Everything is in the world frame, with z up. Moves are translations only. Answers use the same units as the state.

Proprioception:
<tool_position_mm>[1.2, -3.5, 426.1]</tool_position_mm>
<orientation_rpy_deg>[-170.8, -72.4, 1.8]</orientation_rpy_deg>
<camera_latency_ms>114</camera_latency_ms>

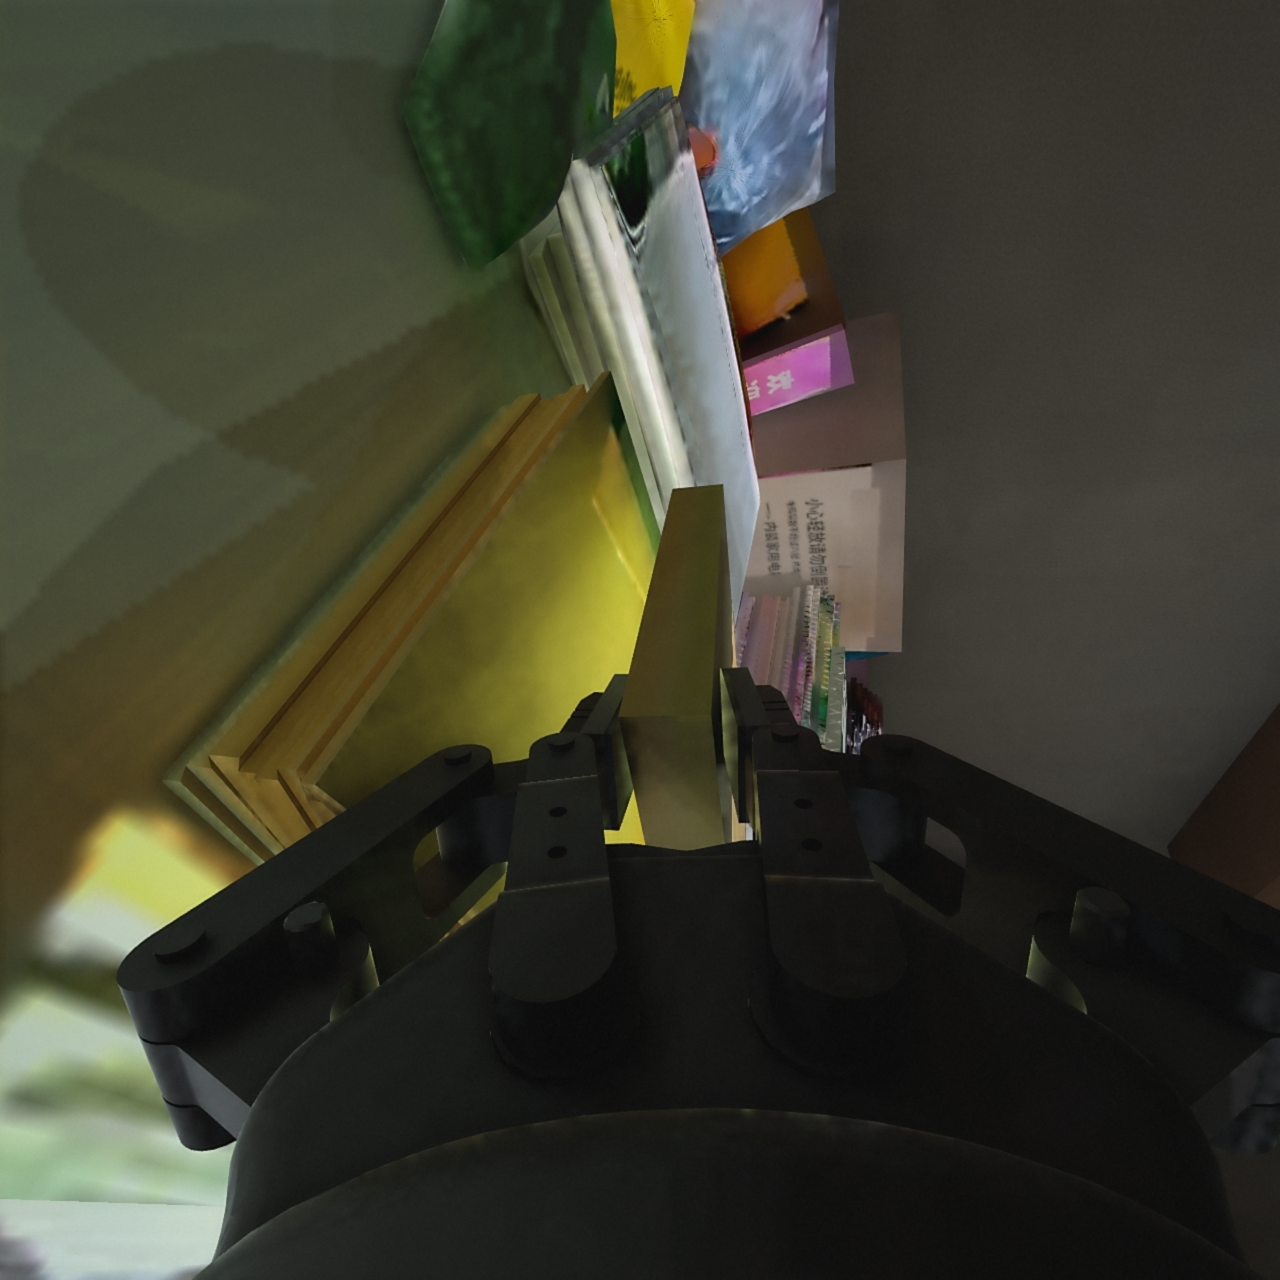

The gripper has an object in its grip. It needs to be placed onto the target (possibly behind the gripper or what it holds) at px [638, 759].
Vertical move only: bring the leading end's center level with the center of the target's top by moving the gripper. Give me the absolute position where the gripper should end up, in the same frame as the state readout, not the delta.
[1.2, -3.5, 404.5]
